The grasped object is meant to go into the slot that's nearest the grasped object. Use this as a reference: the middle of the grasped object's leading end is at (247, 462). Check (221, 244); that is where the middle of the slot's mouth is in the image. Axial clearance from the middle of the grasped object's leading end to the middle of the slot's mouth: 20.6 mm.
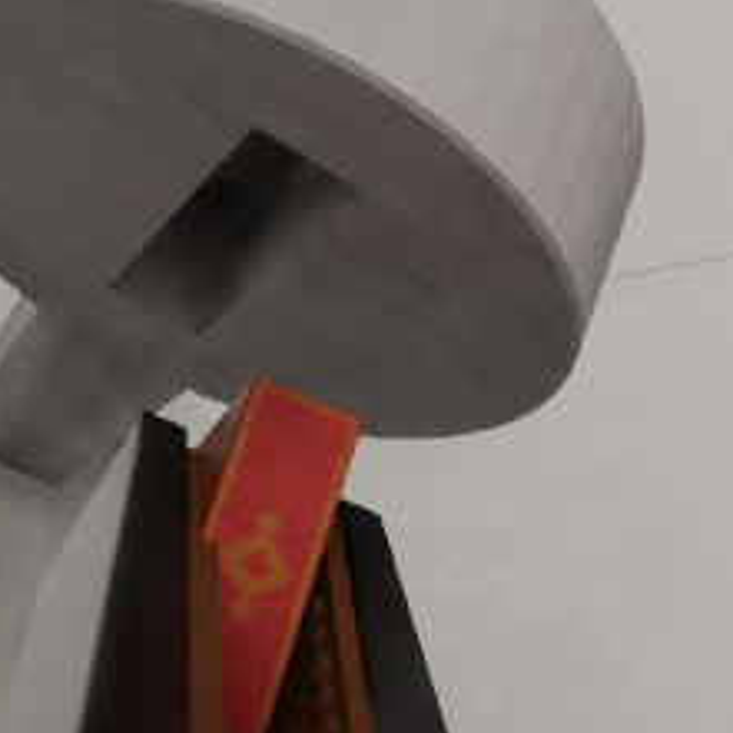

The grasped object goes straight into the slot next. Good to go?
No. Swing the grasped object's rear end 5° left and 3° towards the camera, pivoting on its leading end. Roll it 7° clockwise, as seen from its rear end. Move the grasped object 11.3 mm left and 0.6 mm towards the camera. Then slide it straight in.
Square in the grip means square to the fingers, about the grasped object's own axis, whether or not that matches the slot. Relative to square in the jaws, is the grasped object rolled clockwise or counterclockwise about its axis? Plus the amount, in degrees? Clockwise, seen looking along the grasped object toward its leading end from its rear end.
Counterclockwise, 8°
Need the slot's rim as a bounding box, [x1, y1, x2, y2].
[106, 126, 361, 338]
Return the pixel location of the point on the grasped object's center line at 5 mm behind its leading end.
(232, 509)
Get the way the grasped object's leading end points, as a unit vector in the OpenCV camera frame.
[0.27, -0.86, 0.43]
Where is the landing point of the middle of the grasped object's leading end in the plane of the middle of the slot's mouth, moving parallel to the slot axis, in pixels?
(321, 292)
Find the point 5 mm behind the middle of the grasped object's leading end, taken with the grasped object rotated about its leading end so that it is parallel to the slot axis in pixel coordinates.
(228, 507)
